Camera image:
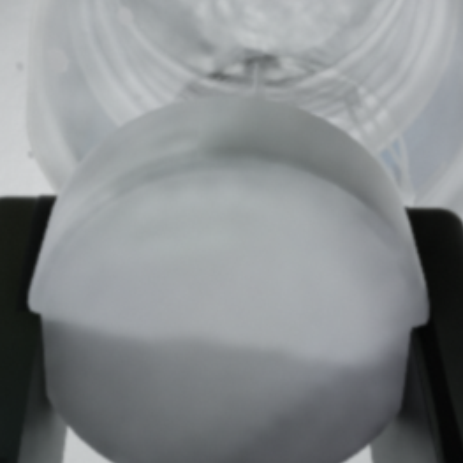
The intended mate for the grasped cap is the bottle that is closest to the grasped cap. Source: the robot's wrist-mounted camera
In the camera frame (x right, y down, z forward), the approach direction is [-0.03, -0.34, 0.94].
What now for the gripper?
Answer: Tilt the grasped cap's back end 7° toward the viewer, pivoting on its leading end. Move the grasped cap 4.4 mm to the right. Then slide it straight on.
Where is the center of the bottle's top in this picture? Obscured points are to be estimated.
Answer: (281, 216)
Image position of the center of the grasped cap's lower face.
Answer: (230, 260)
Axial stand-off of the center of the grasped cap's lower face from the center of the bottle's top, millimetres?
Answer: 9.9 mm
